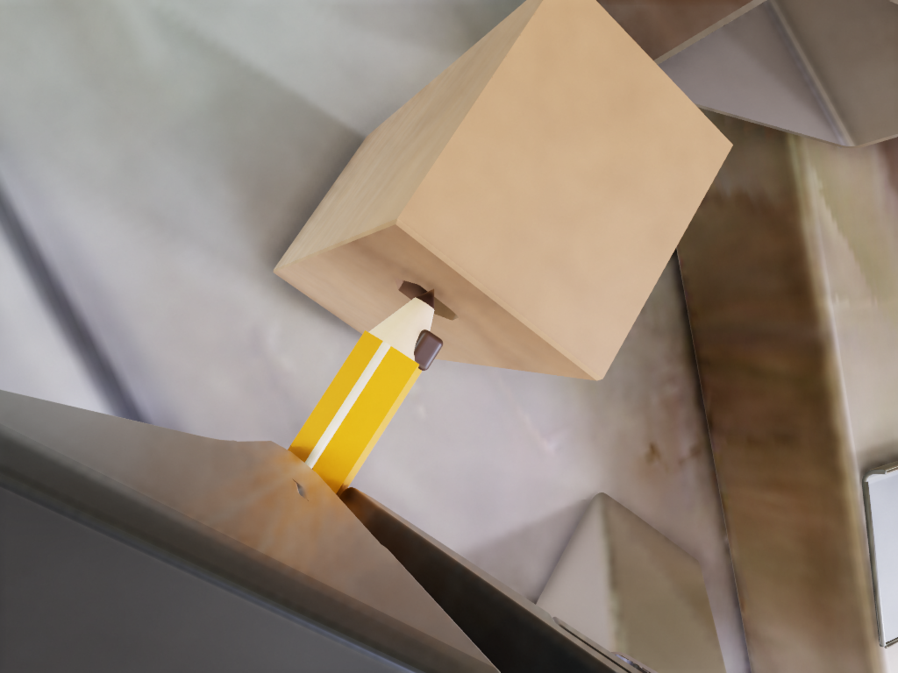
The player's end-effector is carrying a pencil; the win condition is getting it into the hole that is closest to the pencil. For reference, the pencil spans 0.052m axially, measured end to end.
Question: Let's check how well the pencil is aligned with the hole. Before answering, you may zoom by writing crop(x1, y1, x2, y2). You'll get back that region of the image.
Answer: crop(190, 170, 550, 530)
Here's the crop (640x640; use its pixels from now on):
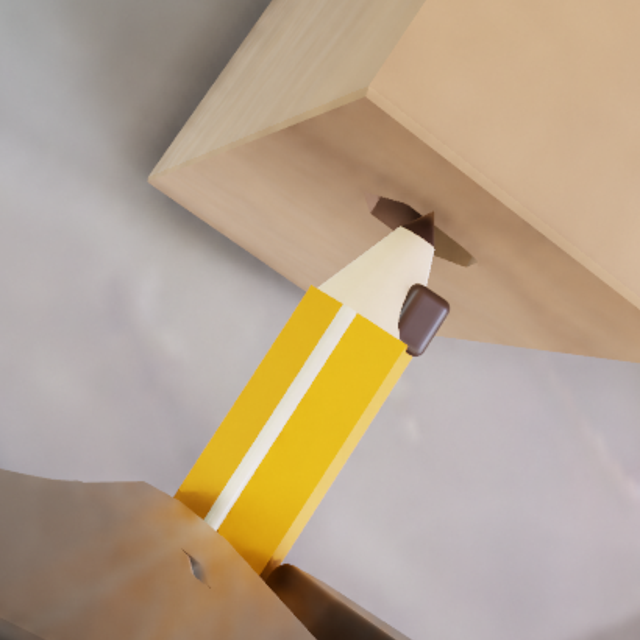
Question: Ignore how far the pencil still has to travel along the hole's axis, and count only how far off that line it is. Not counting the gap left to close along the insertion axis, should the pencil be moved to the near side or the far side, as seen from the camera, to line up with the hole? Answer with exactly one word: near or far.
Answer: far
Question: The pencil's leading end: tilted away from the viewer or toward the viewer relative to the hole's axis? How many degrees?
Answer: toward, 6.9°
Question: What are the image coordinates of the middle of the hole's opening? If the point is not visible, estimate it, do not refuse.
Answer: [417, 230]
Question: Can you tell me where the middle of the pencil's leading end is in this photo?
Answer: [434, 210]
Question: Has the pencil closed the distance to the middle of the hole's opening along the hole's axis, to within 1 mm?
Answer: yes
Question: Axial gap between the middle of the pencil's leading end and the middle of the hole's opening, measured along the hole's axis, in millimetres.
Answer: 0.0 mm
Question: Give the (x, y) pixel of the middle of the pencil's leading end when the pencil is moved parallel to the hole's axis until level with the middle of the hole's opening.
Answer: [434, 210]
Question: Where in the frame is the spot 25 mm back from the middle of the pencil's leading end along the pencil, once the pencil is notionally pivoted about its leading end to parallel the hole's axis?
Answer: [256, 488]
